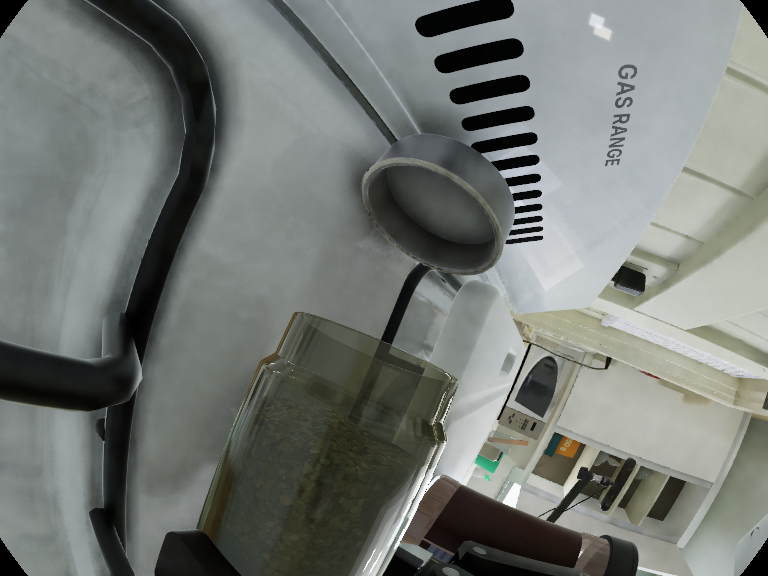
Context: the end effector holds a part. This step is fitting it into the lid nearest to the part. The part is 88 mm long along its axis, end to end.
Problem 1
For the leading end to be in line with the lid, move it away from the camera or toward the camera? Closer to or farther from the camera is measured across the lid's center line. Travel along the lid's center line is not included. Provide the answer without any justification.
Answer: away
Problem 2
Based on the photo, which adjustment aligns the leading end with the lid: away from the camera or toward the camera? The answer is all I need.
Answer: away
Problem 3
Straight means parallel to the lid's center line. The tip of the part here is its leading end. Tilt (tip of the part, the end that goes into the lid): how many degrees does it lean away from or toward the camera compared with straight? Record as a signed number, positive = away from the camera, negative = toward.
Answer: -3.6°
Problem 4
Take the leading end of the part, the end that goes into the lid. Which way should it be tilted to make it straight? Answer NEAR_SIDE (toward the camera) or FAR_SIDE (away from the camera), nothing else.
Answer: FAR_SIDE
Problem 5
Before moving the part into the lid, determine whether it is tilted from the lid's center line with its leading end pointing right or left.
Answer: left
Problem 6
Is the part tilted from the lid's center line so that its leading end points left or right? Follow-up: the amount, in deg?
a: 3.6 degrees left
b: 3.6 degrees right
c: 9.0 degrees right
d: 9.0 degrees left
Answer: d
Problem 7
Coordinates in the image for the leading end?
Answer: [375, 350]
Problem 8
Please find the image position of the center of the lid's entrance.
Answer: [427, 224]
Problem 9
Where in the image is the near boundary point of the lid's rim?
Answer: [450, 181]
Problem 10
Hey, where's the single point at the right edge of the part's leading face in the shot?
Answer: [455, 382]
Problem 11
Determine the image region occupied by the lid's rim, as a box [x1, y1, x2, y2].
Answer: [366, 166, 494, 270]
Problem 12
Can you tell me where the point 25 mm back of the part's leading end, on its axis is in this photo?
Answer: [332, 450]
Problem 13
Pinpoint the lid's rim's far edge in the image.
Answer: [411, 253]
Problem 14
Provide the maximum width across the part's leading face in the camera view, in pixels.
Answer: 180
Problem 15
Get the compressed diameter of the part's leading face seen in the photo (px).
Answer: 19
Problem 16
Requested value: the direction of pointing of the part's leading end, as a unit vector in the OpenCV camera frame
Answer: [0.38, -0.88, 0.29]
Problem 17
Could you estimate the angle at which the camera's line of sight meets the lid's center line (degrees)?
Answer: 56.0
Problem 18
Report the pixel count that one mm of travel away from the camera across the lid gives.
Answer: 1.9
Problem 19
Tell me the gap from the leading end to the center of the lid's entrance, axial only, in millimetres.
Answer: 38.9
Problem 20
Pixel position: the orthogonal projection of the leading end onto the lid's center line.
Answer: [352, 339]
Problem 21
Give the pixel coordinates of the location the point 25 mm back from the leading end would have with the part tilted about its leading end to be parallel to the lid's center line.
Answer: [316, 443]
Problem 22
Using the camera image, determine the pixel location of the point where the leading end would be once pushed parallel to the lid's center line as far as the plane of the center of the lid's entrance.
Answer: [450, 227]
